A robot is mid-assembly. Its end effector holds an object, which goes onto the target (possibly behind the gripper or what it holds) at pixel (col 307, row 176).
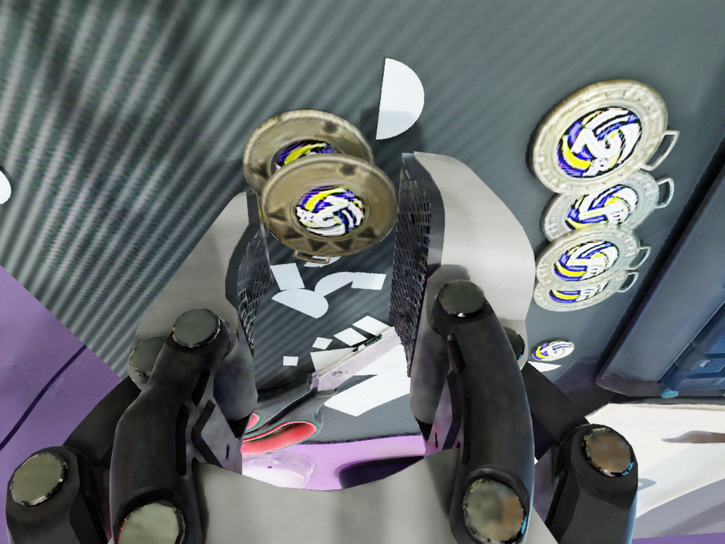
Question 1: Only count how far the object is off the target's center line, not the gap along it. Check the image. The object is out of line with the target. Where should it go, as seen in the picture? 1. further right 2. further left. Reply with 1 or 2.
2
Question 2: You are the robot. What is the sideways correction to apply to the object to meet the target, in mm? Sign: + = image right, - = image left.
-6.0 mm
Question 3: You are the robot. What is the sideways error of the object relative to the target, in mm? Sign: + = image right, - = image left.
+6.0 mm
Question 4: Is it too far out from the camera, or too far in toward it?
Too far out from the camera, 2.8 mm.
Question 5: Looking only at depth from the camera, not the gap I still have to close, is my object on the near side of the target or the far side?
It's on the far side.
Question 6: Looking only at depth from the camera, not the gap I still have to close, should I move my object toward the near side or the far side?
Toward the near side.
